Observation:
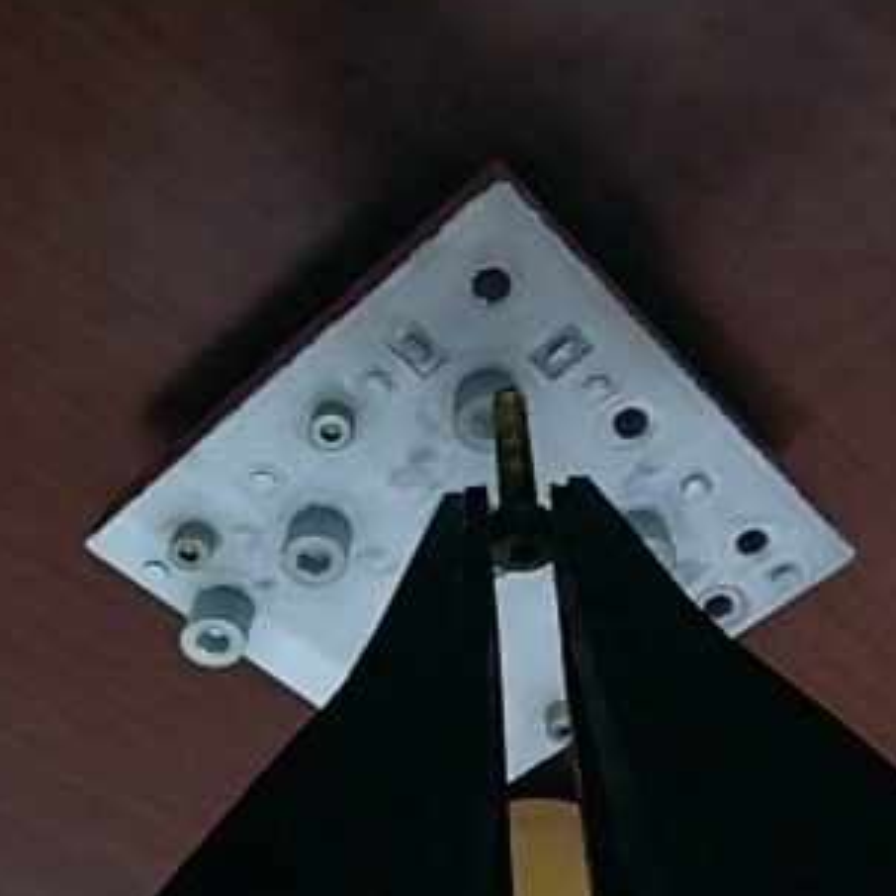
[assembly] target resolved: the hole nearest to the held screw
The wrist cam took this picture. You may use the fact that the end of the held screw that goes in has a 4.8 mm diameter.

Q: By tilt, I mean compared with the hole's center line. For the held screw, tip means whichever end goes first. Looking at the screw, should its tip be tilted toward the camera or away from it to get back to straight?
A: away

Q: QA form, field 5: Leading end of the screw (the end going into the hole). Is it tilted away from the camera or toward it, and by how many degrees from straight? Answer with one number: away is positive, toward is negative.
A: -14°

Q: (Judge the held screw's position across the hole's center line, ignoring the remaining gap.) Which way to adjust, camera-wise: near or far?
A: Near.
